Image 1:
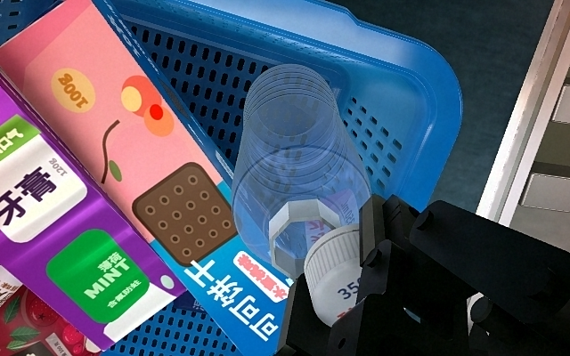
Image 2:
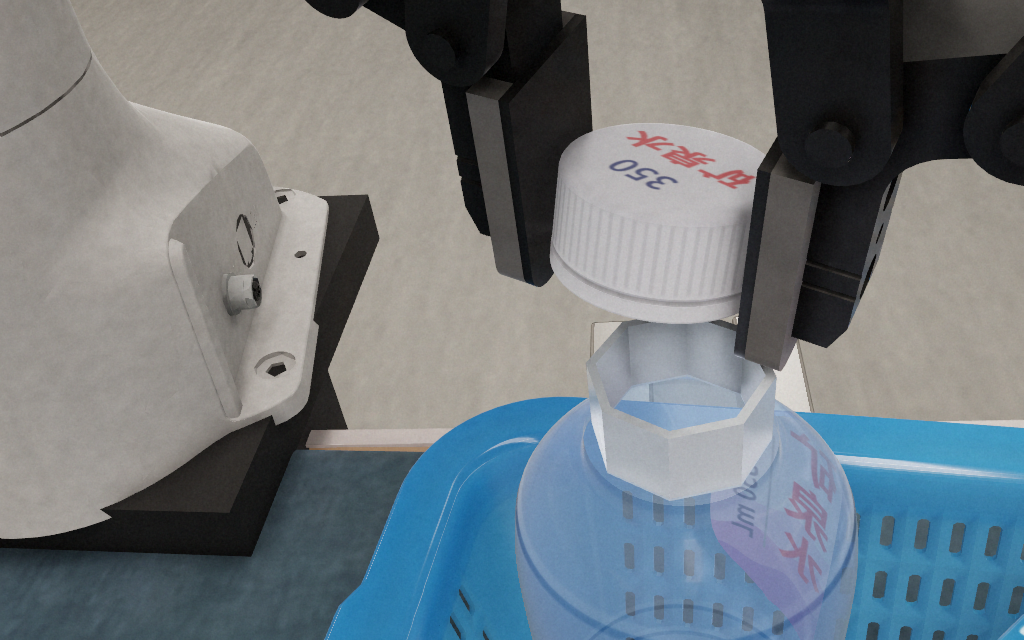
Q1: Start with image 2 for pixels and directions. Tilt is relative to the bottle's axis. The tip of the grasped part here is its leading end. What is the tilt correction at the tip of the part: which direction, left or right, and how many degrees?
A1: Right, 9.0°
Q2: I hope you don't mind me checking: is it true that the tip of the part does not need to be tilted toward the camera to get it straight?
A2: Yes
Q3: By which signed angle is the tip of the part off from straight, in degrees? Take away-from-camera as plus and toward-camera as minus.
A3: -7.8°
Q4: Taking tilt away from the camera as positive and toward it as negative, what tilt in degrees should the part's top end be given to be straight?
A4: -7.8°
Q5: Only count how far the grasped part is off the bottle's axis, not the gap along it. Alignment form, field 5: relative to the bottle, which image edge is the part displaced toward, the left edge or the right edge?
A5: Left edge
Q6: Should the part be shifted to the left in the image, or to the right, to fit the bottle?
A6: It should be shifted to the right.
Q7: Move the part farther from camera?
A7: No
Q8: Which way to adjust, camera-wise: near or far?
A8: Near.
